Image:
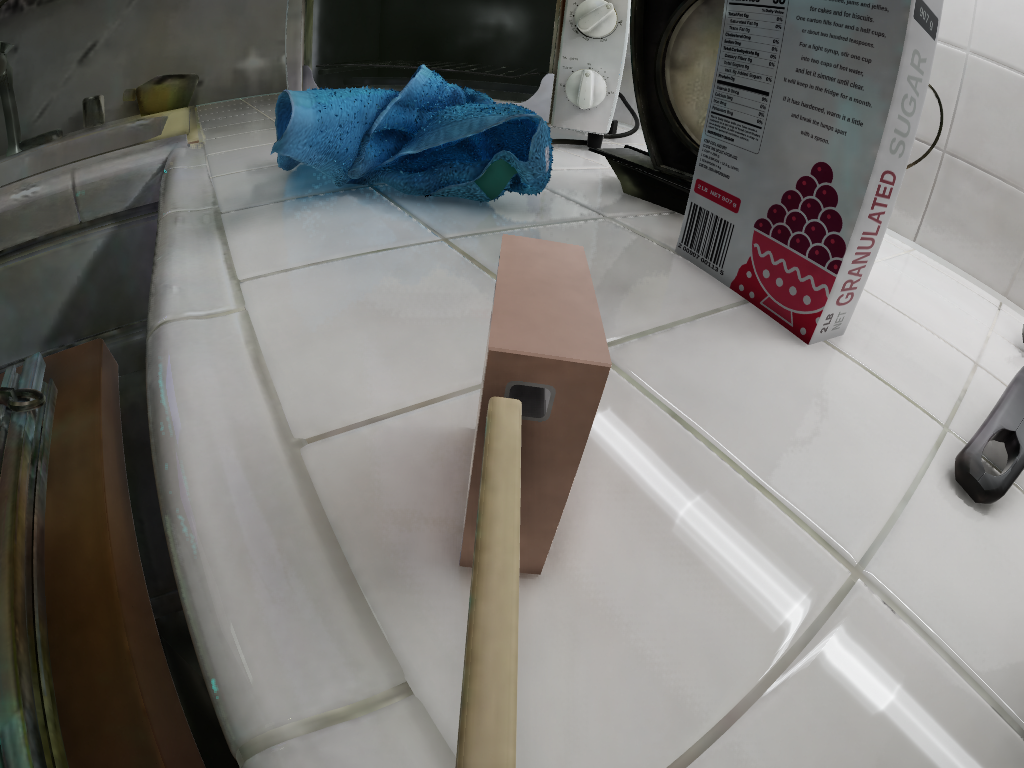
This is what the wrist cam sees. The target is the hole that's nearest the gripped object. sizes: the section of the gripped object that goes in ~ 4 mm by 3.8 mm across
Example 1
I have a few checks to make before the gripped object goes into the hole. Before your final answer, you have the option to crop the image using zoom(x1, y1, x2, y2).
zoom(270, 140, 810, 680)
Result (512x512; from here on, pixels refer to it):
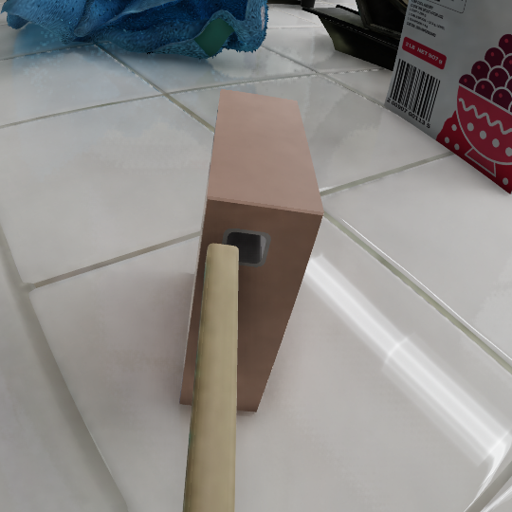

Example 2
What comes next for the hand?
Move the gripped object 3 mm right and 8 mm away from the camera. Then slide it straight in.
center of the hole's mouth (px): [244, 248]
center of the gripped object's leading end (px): [221, 255]
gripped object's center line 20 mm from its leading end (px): [214, 392]
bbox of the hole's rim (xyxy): [223, 231, 267, 264]
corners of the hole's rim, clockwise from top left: [228, 231], [267, 236], [260, 264], [223, 259]
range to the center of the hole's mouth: 7.5 cm
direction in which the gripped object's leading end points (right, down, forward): [0.02, -0.61, 0.79]
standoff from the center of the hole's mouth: 12 mm
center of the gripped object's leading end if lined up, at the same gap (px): [244, 303]
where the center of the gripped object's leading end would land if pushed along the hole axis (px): [225, 202]
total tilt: 1 degree
